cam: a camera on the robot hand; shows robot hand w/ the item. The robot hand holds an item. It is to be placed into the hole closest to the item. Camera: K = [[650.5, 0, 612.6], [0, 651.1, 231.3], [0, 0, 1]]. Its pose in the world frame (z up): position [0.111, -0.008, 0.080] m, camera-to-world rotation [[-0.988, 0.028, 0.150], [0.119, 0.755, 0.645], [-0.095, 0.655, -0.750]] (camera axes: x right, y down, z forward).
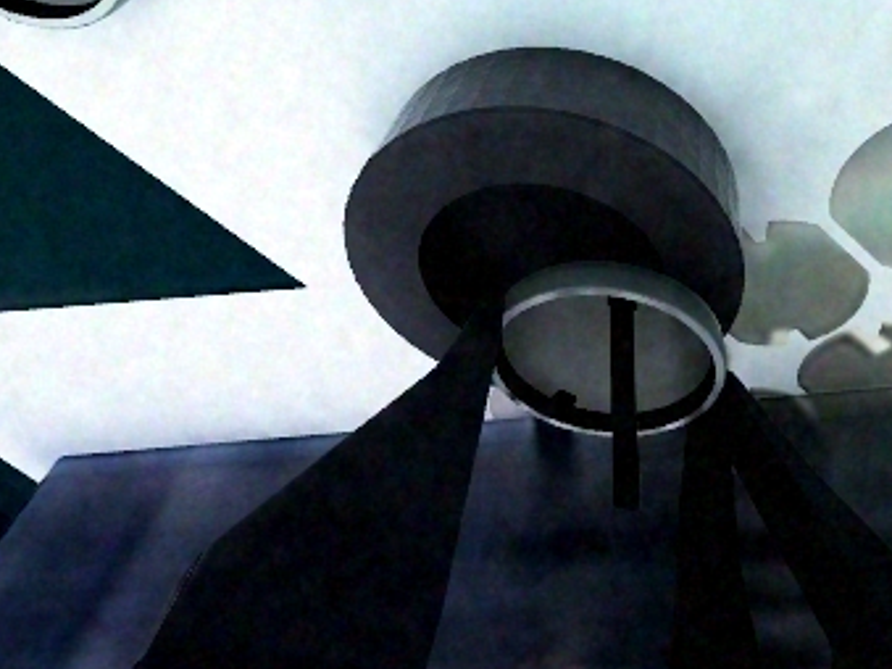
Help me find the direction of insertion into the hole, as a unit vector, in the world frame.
[0.00, 0.00, -1.00]

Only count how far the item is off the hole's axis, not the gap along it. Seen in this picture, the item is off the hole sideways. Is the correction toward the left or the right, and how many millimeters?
Toward the left, 15.2 mm

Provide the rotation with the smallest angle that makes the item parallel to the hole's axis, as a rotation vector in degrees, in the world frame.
[0, 0, 0]

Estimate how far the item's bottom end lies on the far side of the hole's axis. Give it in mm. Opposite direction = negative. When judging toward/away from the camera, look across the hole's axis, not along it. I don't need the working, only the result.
9.1

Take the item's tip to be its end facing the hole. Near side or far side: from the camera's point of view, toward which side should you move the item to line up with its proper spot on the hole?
Near side

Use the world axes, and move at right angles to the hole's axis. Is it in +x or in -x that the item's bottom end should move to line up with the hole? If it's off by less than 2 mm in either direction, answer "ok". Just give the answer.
+x

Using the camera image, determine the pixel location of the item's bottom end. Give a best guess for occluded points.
(608,335)

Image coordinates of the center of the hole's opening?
(541,283)

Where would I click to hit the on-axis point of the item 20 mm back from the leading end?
(597,420)

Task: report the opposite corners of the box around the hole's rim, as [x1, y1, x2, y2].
[418, 183, 666, 361]

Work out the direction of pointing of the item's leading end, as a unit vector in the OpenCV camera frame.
[0.10, -0.66, 0.74]

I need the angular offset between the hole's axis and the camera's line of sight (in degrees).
47

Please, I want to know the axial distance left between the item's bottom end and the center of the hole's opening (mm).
2.7

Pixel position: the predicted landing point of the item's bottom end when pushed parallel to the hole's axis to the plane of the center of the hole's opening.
(609,325)
